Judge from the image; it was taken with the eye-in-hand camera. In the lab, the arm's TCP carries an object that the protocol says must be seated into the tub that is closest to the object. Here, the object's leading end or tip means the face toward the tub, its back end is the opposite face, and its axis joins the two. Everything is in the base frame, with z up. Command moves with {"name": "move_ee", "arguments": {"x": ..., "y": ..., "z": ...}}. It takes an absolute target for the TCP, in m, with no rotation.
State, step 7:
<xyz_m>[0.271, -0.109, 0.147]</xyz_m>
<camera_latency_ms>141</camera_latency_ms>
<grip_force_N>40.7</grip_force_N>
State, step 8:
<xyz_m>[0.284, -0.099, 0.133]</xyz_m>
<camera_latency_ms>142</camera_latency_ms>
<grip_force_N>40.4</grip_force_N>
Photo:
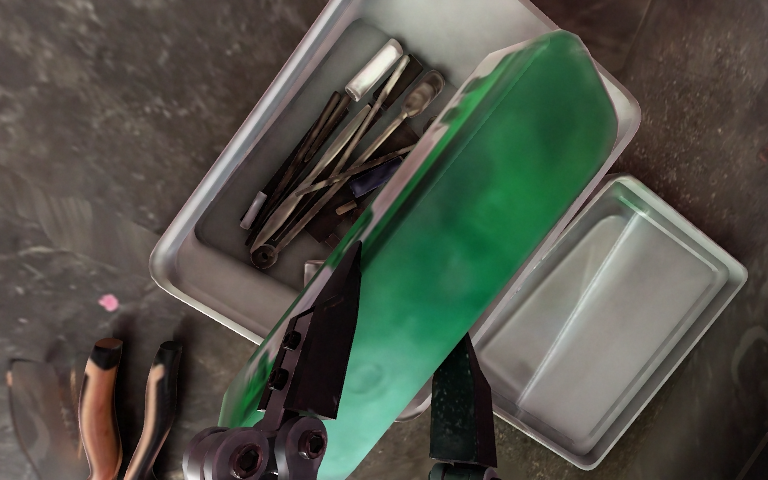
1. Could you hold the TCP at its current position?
{"name": "move_ee", "arguments": {"x": 0.284, "y": -0.099, "z": 0.133}}
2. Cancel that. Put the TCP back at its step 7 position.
{"name": "move_ee", "arguments": {"x": 0.271, "y": -0.109, "z": 0.147}}
